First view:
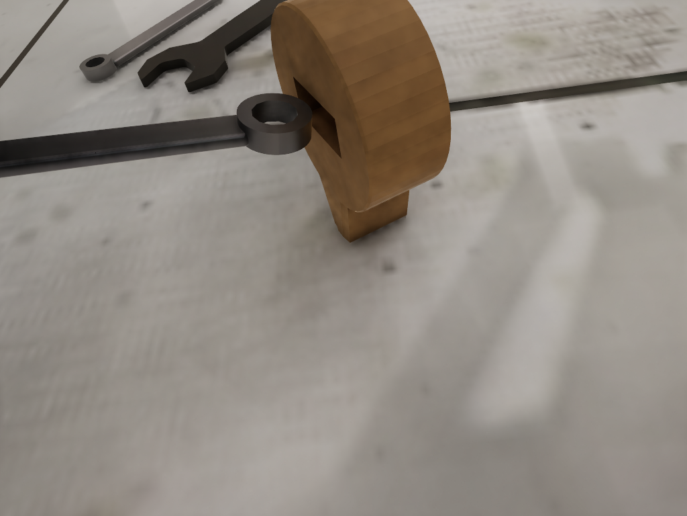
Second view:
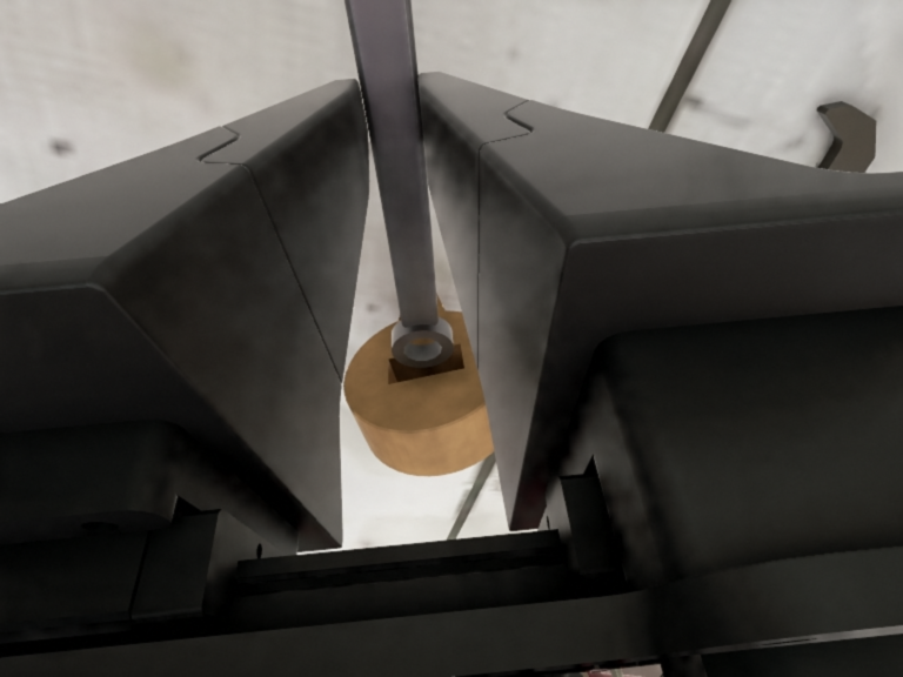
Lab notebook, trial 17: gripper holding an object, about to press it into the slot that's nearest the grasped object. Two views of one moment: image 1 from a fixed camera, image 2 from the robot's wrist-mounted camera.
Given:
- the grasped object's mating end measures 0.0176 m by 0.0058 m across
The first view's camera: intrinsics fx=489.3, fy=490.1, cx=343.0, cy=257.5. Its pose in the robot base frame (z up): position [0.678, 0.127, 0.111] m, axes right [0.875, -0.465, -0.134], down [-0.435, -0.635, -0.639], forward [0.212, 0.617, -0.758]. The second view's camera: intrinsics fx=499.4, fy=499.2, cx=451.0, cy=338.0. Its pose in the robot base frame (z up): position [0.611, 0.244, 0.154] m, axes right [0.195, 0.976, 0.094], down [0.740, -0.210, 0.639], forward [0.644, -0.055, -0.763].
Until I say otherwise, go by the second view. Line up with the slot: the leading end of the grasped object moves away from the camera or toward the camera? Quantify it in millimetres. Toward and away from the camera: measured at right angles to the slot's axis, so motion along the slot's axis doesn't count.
away, 0.1 mm
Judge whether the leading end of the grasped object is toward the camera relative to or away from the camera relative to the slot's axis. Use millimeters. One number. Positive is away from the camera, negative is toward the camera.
-0.1
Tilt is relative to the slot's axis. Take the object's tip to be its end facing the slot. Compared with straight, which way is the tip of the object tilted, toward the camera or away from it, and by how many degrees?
Away from the camera, 13°
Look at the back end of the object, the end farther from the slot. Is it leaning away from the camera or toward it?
Toward it
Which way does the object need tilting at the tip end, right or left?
Right
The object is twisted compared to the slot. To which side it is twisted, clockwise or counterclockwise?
Clockwise
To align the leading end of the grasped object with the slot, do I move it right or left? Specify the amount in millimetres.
left, 0.2 mm
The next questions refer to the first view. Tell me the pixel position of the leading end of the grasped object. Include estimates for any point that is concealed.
(310, 118)
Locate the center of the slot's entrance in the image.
(316, 116)
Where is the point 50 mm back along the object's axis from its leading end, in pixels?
(88, 146)
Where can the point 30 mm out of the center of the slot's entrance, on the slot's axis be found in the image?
(202, 165)
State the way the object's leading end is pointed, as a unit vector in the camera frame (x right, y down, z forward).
[0.94, -0.20, 0.29]
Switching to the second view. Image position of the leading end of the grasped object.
(424, 359)
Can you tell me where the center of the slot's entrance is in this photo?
(425, 363)
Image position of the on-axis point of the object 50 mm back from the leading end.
(405, 230)
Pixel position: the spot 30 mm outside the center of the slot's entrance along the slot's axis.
(399, 283)
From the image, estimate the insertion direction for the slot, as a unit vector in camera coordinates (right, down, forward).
[0.20, 0.74, 0.64]
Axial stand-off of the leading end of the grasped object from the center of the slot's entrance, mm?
1.7 mm
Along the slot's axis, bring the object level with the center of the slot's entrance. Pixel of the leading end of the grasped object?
(425, 363)
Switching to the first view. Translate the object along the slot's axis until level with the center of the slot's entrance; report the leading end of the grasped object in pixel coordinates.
(316, 116)
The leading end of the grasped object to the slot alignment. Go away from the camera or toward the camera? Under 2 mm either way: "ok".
ok
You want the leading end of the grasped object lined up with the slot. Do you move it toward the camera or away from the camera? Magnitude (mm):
toward, 0.2 mm
